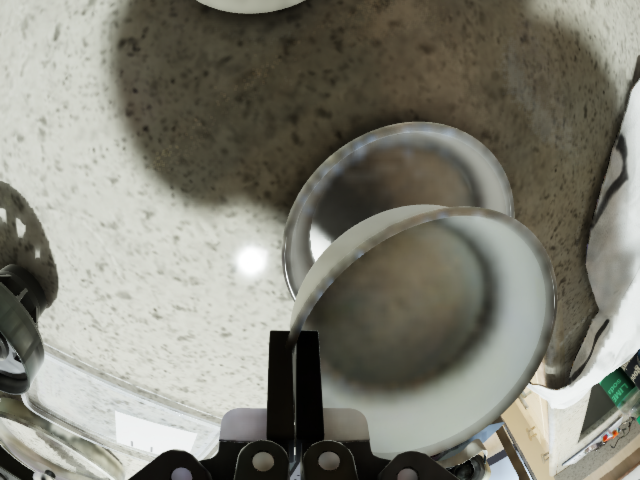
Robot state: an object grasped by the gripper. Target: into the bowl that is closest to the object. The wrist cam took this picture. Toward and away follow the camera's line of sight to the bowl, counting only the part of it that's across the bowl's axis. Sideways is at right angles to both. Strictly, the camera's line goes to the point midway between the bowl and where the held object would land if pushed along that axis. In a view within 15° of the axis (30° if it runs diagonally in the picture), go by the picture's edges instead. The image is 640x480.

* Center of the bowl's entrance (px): [412, 253]
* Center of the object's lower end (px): [402, 313]
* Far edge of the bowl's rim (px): [449, 321]
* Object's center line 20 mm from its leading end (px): [419, 335]
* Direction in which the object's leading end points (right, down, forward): [-0.13, -0.25, 0.96]
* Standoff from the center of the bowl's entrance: 0.0286 m
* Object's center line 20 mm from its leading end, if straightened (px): [417, 343]
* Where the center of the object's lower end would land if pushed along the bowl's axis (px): [384, 278]

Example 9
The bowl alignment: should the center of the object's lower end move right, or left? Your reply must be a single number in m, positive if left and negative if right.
-0.0193

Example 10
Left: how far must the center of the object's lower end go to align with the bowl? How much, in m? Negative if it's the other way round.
-0.0193

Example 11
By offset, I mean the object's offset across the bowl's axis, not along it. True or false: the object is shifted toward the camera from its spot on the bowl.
False

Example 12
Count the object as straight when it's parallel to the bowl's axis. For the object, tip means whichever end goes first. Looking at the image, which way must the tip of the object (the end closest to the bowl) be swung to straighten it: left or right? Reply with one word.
right

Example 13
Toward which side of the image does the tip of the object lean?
Left

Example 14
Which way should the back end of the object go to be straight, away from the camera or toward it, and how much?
Away from the camera, 10 degrees.
